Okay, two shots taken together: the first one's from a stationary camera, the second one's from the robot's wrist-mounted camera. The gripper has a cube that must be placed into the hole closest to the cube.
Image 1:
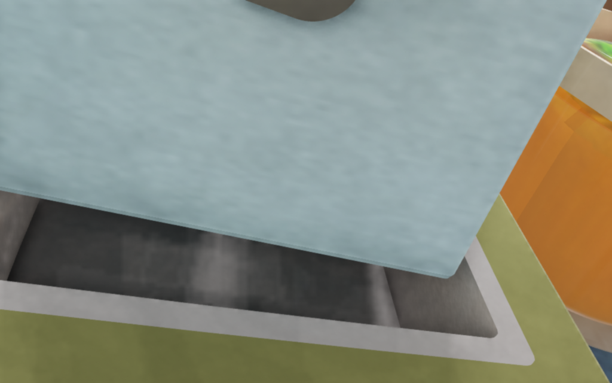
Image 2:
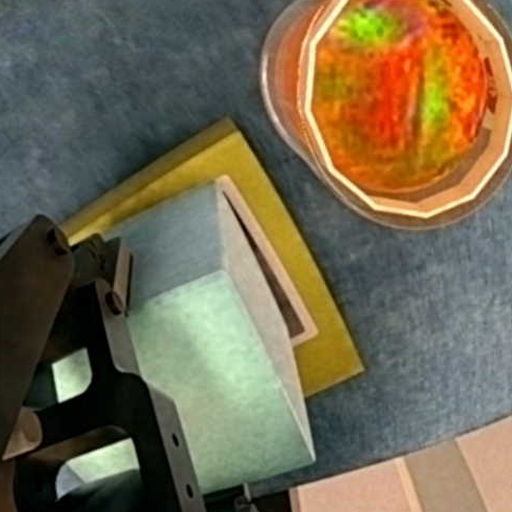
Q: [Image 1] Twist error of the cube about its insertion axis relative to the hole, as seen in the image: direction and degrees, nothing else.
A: clockwise 5°
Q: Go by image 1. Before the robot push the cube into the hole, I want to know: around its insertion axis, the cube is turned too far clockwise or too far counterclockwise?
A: Too far clockwise
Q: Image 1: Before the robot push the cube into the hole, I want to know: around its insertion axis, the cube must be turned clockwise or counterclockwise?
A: Counterclockwise
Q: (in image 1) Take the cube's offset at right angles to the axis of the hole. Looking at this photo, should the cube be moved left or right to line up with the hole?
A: It should be moved right.
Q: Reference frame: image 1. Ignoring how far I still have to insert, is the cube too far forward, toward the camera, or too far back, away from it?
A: It's too far back.
